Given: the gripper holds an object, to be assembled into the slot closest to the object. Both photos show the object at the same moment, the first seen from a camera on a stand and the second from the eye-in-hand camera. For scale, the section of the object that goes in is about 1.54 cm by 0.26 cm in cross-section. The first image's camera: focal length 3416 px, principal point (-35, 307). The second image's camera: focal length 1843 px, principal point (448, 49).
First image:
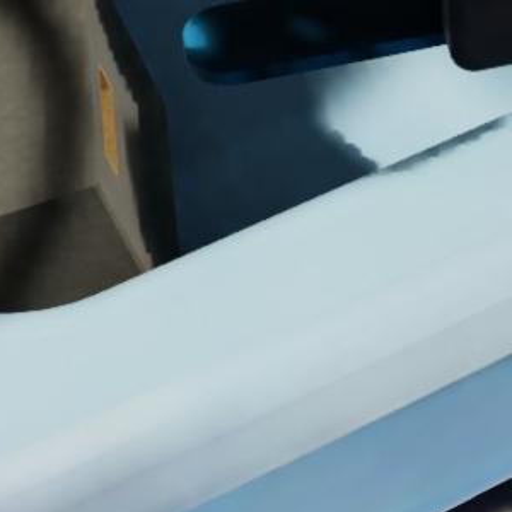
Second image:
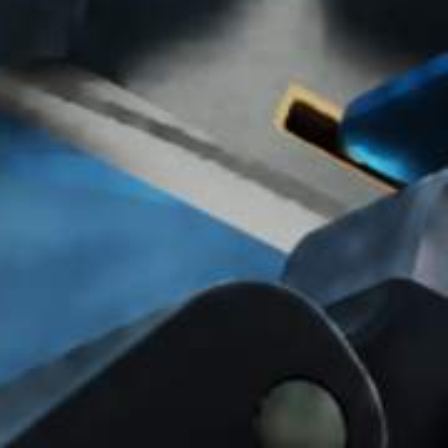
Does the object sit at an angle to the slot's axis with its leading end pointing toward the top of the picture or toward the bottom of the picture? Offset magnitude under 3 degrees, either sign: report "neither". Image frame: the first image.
up

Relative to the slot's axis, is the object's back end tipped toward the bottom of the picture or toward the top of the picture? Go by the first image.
down
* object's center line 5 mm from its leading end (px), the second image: (411, 146)
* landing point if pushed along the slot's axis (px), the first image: (96, 81)
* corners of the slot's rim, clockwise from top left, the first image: (99, 67), (111, 89), (117, 172), (105, 149)
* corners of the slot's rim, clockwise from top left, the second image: (297, 87), (428, 160), (414, 199), (281, 128)
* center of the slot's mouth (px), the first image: (108, 119)
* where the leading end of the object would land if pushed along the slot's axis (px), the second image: (313, 163)

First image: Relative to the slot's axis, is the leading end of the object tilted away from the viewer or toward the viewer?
toward

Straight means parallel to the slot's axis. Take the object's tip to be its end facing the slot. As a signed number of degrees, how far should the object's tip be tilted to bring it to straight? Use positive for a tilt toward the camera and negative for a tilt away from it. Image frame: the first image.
-12°
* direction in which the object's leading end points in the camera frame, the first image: [-0.98, 0.18, 0.05]
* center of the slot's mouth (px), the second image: (357, 144)
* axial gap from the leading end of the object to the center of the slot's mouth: 13 mm

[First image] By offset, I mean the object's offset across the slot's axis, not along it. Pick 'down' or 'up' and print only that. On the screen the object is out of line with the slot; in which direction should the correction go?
down
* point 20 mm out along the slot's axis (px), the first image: (245, 73)
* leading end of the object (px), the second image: (382, 160)
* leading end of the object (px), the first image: (184, 51)
